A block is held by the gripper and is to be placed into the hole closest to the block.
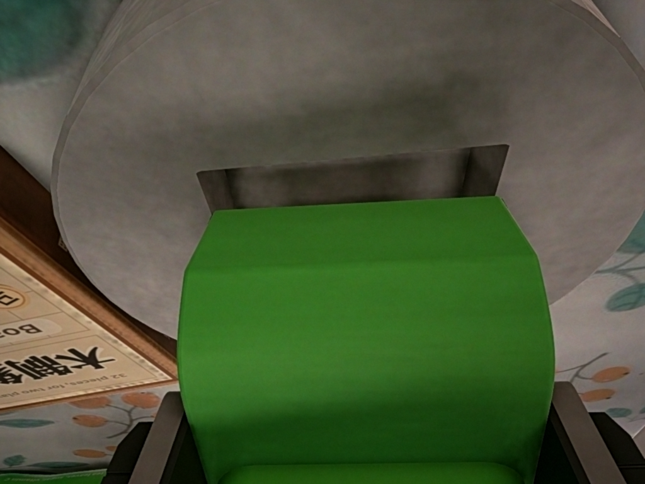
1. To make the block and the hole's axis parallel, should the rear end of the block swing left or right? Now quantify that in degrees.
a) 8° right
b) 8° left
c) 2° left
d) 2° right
d

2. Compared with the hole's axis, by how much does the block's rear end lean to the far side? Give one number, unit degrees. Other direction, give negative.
-22

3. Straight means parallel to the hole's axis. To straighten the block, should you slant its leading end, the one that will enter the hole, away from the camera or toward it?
toward

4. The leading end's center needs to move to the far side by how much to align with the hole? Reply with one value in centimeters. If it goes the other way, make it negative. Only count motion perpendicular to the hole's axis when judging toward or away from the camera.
-0.62

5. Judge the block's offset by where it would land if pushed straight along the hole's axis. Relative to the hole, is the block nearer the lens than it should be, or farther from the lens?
Farther

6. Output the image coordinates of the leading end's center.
[359, 317]

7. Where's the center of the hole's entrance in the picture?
[354, 252]

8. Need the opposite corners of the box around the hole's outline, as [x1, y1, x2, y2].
[195, 143, 510, 324]

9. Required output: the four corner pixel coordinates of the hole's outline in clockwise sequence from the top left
[195, 171], [510, 143], [462, 307], [253, 324]

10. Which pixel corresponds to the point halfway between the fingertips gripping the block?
[364, 423]

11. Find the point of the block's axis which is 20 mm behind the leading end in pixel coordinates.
[362, 376]

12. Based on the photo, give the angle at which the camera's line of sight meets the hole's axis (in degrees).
53

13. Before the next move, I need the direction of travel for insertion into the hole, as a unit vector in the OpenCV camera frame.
[-0.05, -0.79, 0.62]

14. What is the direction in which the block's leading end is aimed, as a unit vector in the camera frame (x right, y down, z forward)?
[0.04, -0.50, 0.86]

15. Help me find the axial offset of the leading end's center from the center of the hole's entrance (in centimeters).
1.53

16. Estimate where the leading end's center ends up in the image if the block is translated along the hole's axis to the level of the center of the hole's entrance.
[354, 266]
